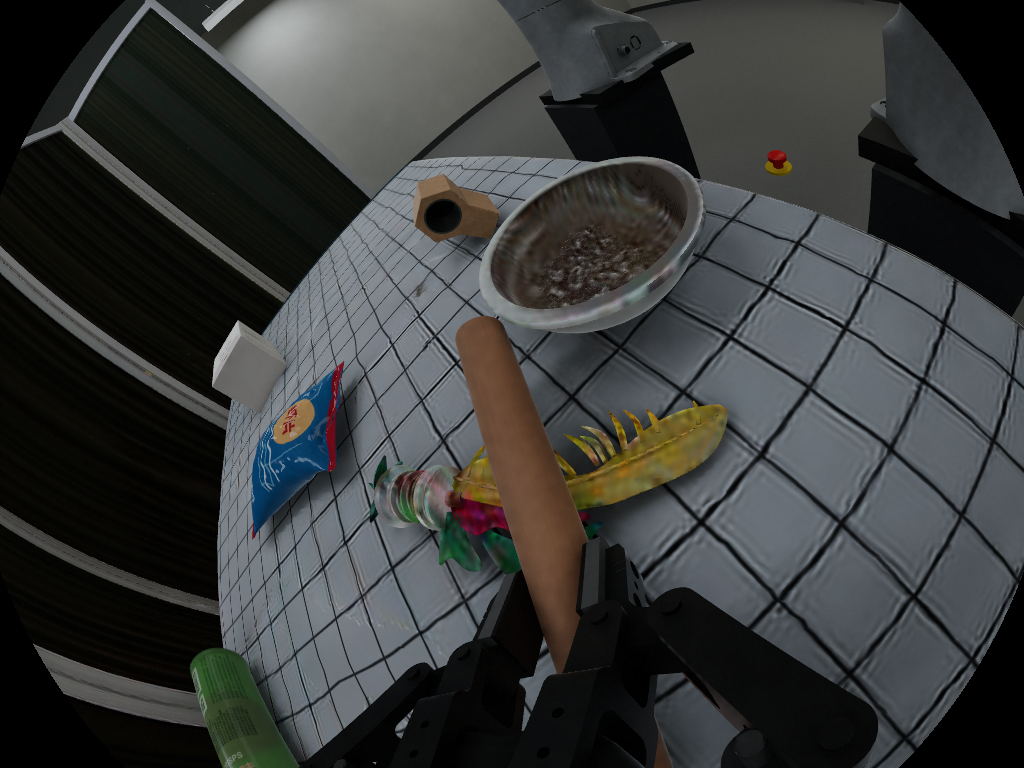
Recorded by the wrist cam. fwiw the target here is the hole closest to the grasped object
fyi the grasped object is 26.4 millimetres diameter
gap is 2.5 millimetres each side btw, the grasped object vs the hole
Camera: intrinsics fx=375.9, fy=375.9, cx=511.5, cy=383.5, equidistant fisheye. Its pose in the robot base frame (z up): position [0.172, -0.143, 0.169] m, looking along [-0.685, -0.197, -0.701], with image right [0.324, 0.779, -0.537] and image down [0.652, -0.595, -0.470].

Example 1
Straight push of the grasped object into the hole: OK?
No. Swing the grasped object's tail end 6.5° toward the camera, pivoting on its leading end. Then slide it straight in.
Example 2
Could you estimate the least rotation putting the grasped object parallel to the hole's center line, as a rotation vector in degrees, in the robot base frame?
[-1, -6, 2]
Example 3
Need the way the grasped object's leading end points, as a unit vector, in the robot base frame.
[-0.99, 0.12, 0.11]
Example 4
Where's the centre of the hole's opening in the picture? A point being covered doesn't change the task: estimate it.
(442, 216)
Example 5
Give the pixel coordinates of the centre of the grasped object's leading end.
(479, 334)
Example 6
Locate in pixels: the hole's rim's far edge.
(447, 231)
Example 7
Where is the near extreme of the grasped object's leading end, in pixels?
(474, 316)
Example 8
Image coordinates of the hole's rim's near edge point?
(438, 201)
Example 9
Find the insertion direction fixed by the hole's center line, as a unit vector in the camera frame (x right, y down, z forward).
[-0.26, -0.70, 0.67]
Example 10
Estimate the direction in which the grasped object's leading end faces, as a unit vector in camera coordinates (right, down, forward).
[-0.28, -0.77, 0.58]
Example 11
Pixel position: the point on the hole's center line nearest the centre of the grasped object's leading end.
(480, 333)
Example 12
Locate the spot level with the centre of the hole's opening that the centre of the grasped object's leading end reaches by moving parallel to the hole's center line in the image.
(442, 217)
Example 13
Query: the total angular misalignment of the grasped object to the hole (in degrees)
6.5°
